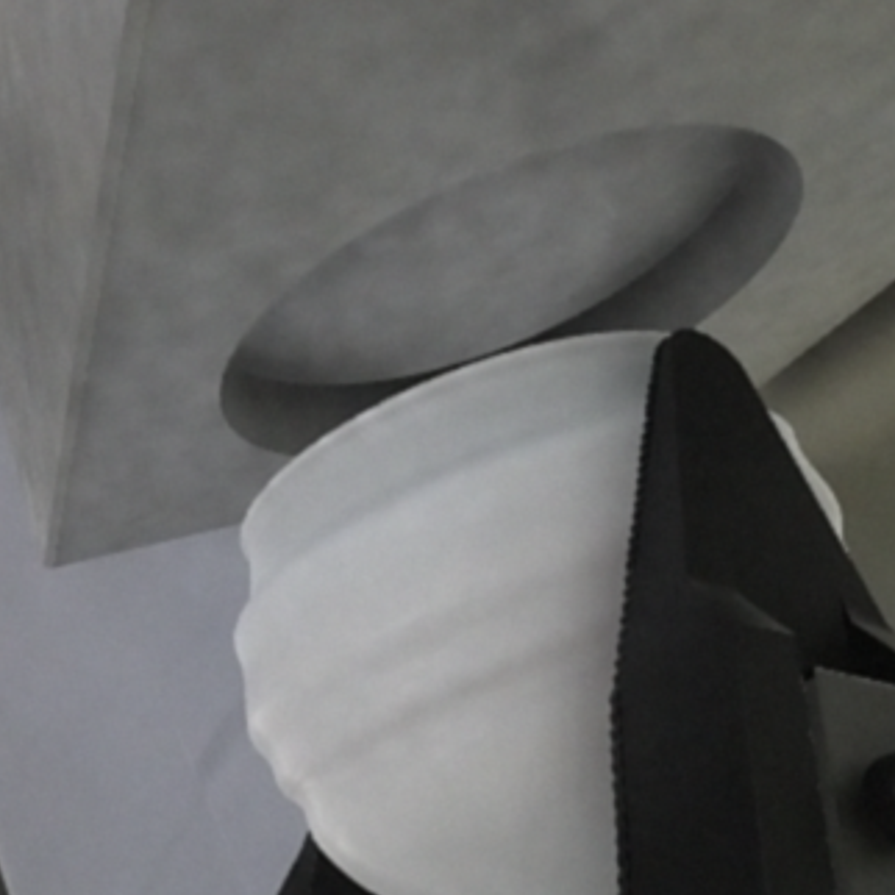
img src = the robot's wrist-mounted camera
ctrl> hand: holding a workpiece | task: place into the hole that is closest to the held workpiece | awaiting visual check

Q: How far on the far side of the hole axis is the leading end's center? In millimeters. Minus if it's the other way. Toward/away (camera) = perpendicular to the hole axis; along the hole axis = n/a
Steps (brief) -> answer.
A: Leading end at (490, 464), hole at (523, 321)
Gap along the axis ≈ 11.1 mm
Pushed straight in, it lands at (454, 374)
Its miss has a component of 22.2 px further from the camera
Scale that way ≈ 3.38 px/mm
Offset = 22.2 / 3.38 = 6.6 mm
So: +6.6
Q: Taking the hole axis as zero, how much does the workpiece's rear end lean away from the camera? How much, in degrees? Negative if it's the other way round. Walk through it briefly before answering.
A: If it were straight, the workpiece would be seen about 75° from end-on
It's seen about 70° from end-on
Its rear end leans 75 - 70 = 5° nearer to the camera, so its leading end points further from the camera
So: -5
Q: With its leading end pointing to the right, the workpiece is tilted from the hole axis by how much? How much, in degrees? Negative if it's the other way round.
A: +1
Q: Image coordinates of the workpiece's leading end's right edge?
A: (722, 370)
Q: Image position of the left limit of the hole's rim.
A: (242, 438)
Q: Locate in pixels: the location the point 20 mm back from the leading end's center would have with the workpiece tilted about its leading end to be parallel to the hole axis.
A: (561, 640)
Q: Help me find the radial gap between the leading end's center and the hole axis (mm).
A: 11.2
